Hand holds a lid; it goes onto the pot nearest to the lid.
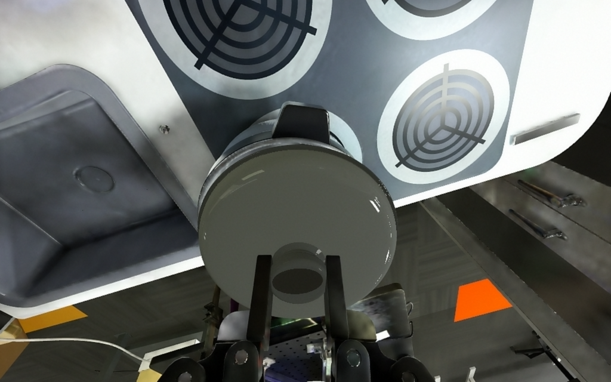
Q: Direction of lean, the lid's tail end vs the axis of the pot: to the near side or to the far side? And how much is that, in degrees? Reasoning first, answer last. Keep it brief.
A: If it were straight, the lid would be seen about 45° from end-on
It's seen about 38° from end-on
Its tail end leans 45 - 38 = 7° to the near side, so its leading end points to the far side
Final answer: Near side, 7°
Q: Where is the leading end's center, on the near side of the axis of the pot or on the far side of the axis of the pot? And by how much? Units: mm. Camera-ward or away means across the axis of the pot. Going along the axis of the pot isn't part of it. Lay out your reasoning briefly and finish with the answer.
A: Leading end at (298, 239), pot at (289, 222)
Gap along the axis ≈ 23.5 mm
Pushed straight on, it lands at (295, 216)
Its miss has a component of 5.4 px to the near side
Scale that way ≈ 1.09 px/mm
Offset = 5.4 / 1.09 = 5.0 mm
Final answer: Near side, 5.0 mm
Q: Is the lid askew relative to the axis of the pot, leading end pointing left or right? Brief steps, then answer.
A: Leading end at (298, 239)
30 mm back along its center line: (298, 276)
If it were straight, that would be at (304, 280)
The difference has a component of 5.1 px left
At about 1.95 px/mm, that's 5.1 / 1.95 = 2.6 mm
Its tail end leans asin(2.6 / 30) = 5° that way, so its leading end points right
Final answer: Right
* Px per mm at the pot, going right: 1.4
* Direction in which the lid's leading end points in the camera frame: [-0.02, -0.44, 0.90]
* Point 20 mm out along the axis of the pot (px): (291, 242)
